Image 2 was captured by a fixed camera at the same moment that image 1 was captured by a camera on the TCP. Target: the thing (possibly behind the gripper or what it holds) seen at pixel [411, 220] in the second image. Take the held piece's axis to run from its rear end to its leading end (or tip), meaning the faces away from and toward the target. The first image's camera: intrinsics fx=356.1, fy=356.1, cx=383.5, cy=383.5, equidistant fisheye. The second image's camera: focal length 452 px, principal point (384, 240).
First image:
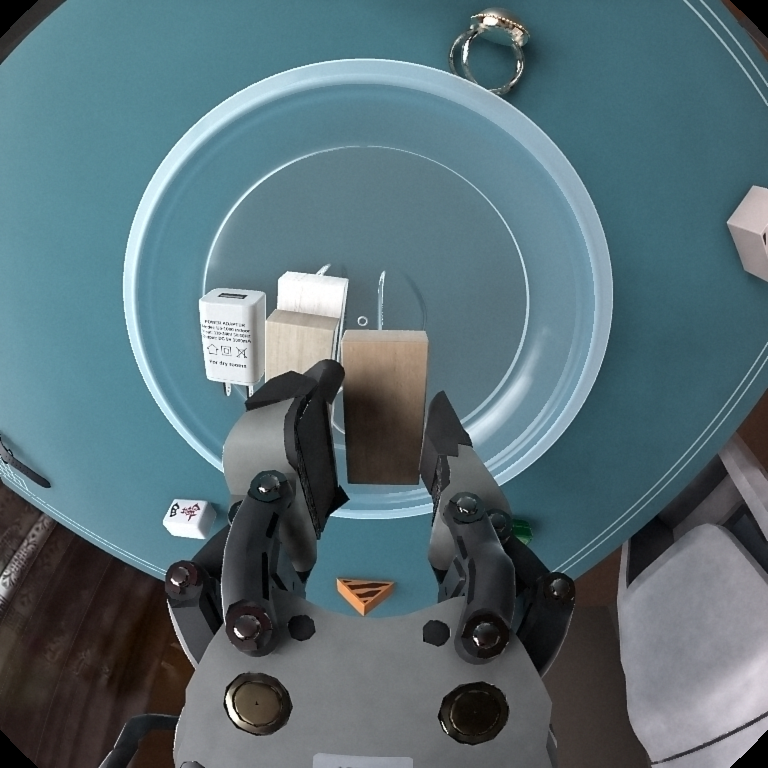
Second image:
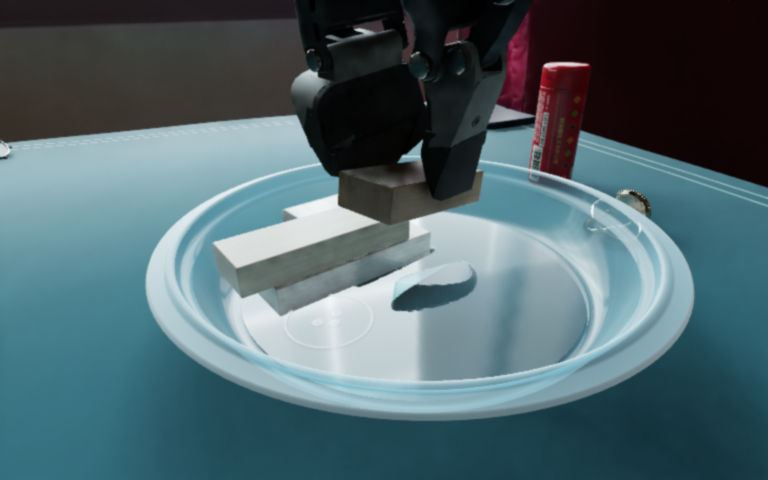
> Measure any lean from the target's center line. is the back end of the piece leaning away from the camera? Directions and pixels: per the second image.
yes
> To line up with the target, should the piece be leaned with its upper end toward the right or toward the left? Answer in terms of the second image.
Its upper end should be leaned toward the left.
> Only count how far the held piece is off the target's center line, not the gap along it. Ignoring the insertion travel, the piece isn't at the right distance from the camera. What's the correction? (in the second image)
Move it farther from the camera.
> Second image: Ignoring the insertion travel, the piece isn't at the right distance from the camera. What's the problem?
It's too close to the camera.
